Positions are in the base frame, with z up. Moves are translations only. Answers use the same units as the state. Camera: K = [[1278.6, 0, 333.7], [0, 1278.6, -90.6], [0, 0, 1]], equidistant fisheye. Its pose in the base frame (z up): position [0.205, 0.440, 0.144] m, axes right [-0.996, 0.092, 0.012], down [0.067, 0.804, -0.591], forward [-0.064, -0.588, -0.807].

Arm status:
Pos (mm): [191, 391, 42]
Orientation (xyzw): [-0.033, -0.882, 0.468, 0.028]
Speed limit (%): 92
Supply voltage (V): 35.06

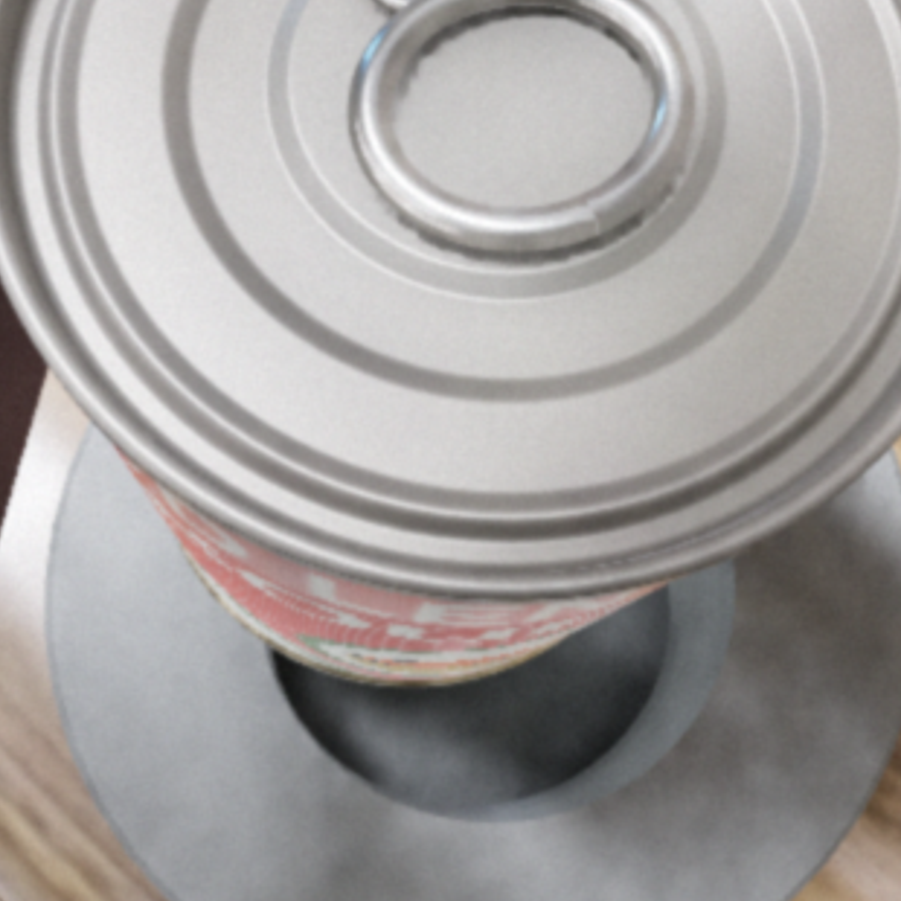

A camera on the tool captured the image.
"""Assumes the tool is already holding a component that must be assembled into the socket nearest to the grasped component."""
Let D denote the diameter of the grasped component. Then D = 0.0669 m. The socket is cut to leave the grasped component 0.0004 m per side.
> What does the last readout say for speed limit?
92%
